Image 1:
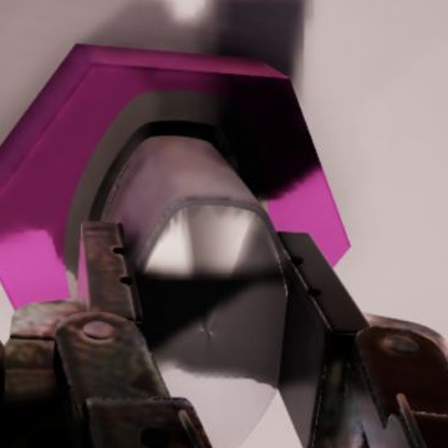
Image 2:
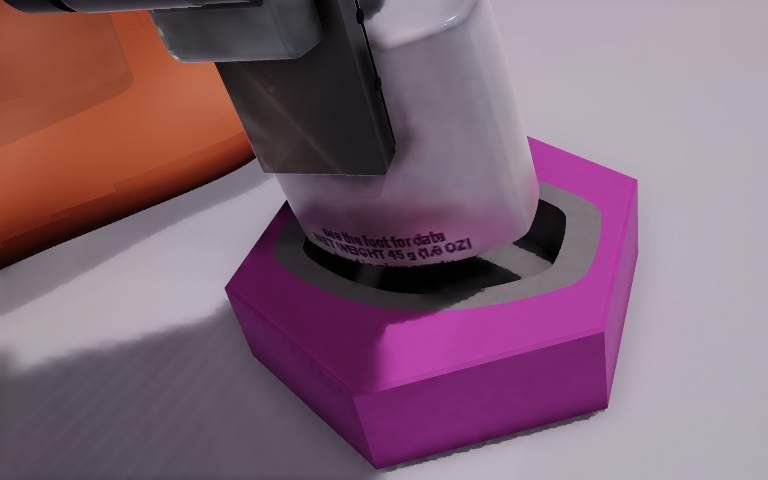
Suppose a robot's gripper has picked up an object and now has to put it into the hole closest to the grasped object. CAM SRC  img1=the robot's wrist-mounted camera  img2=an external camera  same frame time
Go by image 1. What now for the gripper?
Tilt the object's rear end 7 degrees to the right and 5 degrees toward the bottom of the picture, pivoting on its leading end. Then guide it straight in.
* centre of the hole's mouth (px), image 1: (166, 236)
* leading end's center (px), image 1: (167, 244)
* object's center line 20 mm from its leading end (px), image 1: (182, 277)
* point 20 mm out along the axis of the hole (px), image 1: (193, 276)
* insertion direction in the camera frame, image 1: [-0.10, -0.27, 0.96]
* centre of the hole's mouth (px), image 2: (431, 231)
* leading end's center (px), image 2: (418, 210)
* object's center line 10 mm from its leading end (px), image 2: (403, 171)
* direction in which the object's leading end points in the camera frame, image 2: [0.31, 0.68, 0.66]
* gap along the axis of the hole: 6.6 mm
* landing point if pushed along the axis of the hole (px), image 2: (423, 236)
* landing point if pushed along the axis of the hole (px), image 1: (159, 232)

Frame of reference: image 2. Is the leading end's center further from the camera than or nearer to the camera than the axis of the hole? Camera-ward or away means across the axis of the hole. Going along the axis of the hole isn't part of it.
nearer

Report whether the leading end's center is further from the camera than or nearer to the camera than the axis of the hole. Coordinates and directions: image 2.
nearer
